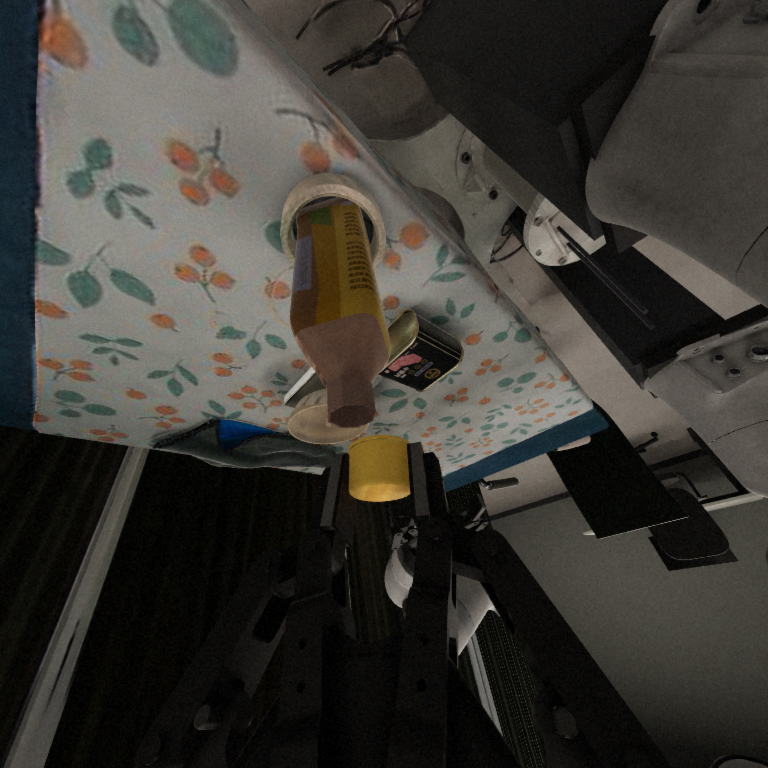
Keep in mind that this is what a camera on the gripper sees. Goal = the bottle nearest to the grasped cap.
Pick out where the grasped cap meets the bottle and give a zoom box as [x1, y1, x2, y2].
[280, 370, 450, 540]
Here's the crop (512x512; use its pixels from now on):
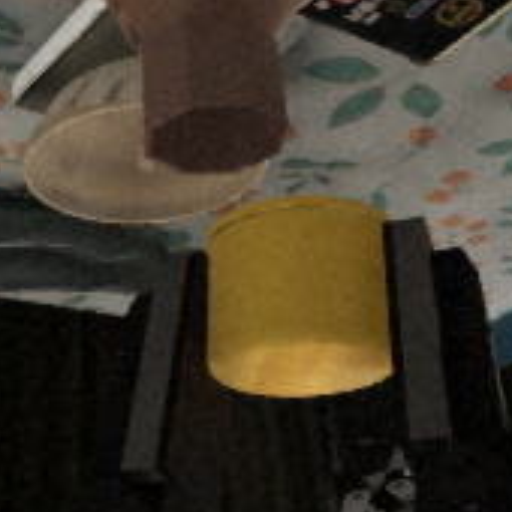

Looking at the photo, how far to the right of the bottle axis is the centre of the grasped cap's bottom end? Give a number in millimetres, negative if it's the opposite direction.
+12.7

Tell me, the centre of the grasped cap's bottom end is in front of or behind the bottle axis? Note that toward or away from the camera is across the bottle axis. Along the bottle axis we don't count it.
behind

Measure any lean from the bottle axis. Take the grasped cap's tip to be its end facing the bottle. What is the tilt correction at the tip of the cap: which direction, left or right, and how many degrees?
Left, 6°
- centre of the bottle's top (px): (215, 141)
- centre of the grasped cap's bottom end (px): (300, 238)
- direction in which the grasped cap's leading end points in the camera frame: [-0.04, -0.80, 0.60]
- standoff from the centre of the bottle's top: 18.3 mm
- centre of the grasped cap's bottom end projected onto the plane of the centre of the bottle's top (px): (286, 145)
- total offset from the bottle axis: 13.5 mm
